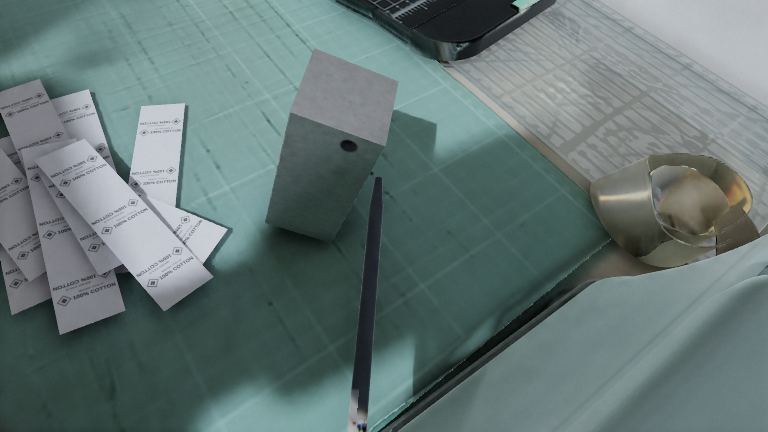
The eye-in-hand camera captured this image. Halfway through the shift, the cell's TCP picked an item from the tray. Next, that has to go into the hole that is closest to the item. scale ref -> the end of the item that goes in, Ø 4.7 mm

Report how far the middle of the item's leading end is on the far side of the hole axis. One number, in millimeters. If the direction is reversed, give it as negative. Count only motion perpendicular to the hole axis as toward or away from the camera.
3.4
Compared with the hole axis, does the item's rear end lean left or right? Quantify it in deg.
5.5 degrees right
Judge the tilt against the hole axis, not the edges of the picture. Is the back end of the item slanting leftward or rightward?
It slants rightward.
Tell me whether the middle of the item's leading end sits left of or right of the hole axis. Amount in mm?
12.5 mm right
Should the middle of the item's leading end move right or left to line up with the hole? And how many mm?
12.5 mm left
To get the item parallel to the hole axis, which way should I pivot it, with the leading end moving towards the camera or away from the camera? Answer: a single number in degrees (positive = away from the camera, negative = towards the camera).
0.7
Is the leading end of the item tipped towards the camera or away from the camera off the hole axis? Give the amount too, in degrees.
0.7 degrees towards
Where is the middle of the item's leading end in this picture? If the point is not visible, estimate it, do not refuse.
(378, 178)
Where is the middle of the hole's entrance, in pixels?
(348, 146)
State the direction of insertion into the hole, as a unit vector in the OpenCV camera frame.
[0.15, -0.83, 0.54]
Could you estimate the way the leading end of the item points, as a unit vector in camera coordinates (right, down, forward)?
[0.06, -0.85, 0.52]
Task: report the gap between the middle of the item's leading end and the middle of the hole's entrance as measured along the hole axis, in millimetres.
8.2
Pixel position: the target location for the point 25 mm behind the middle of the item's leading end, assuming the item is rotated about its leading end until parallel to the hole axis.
(365, 241)
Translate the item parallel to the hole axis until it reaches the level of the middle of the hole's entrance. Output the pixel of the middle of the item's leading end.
(382, 160)
